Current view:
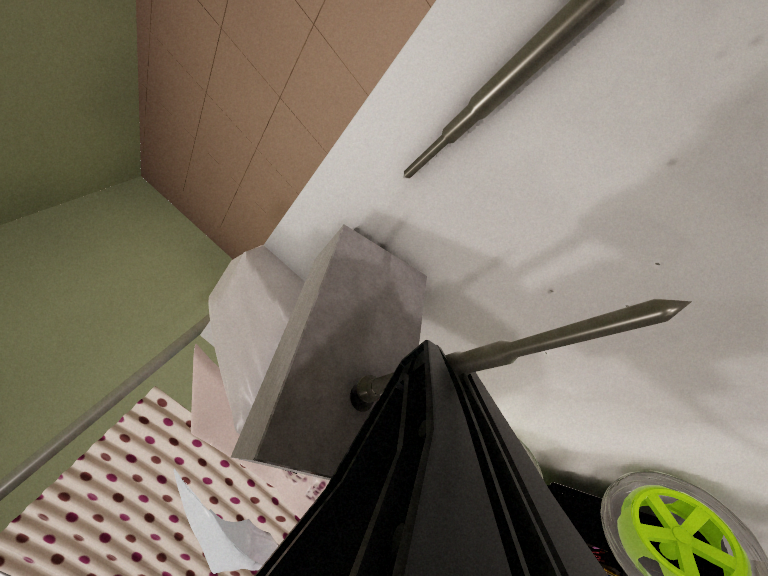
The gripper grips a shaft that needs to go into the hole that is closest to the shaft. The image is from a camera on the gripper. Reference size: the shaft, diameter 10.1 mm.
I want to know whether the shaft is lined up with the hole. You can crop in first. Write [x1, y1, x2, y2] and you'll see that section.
[320, 340, 420, 440]
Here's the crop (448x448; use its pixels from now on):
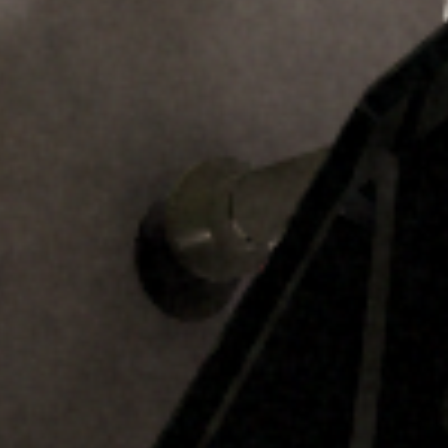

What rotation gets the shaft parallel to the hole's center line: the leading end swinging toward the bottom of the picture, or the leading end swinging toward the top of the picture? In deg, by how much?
0°

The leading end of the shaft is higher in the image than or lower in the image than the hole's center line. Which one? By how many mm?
Higher, 2 mm

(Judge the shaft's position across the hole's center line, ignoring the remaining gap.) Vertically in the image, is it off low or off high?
High

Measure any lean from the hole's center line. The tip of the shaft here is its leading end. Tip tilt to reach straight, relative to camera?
10° toward the camera.

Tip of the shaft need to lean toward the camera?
Yes

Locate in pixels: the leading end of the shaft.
(216, 219)

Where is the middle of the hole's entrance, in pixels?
(190, 253)

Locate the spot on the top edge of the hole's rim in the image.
(176, 189)

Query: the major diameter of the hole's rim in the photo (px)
134 px

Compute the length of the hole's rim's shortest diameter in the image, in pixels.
108 px

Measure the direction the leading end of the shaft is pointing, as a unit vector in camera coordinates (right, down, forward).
[-0.42, 0.39, 0.82]

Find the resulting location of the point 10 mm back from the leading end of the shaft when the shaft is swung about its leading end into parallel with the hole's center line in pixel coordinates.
(278, 201)

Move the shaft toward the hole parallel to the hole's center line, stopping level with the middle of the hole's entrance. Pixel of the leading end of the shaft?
(184, 228)
